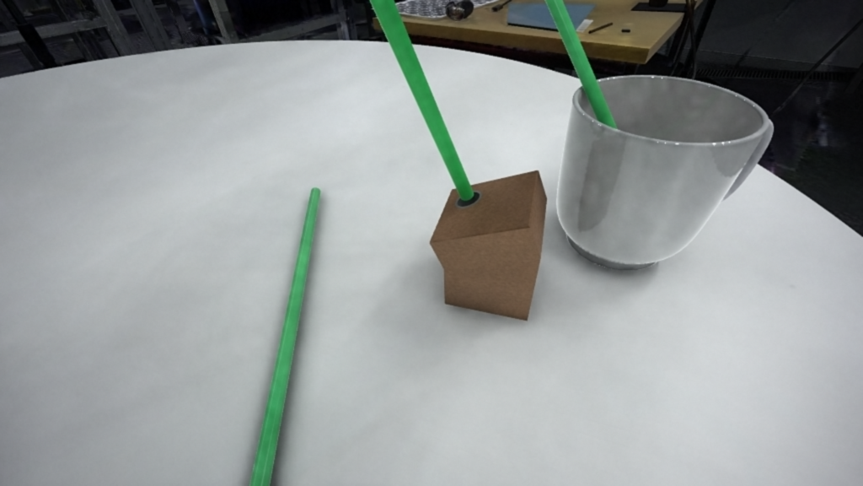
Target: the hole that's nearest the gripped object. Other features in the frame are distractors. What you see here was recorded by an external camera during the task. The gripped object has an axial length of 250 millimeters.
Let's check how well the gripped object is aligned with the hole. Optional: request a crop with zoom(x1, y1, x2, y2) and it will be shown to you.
zoom(420, 130, 520, 230)
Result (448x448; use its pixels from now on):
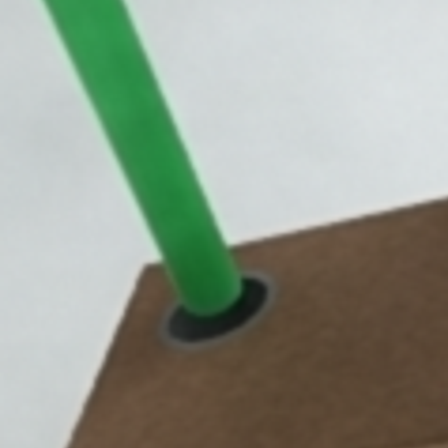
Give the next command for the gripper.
Swing the gripped object's rear end 15 deg to the far side, pivoting on its leading end. Then slide it straight in.
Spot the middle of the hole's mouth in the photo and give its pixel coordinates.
(217, 309)
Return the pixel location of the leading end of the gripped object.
(212, 292)
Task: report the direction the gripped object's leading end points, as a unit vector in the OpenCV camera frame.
[0.36, 0.57, 0.74]
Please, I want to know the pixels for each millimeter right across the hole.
7.9
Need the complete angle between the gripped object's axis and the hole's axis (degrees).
15 deg
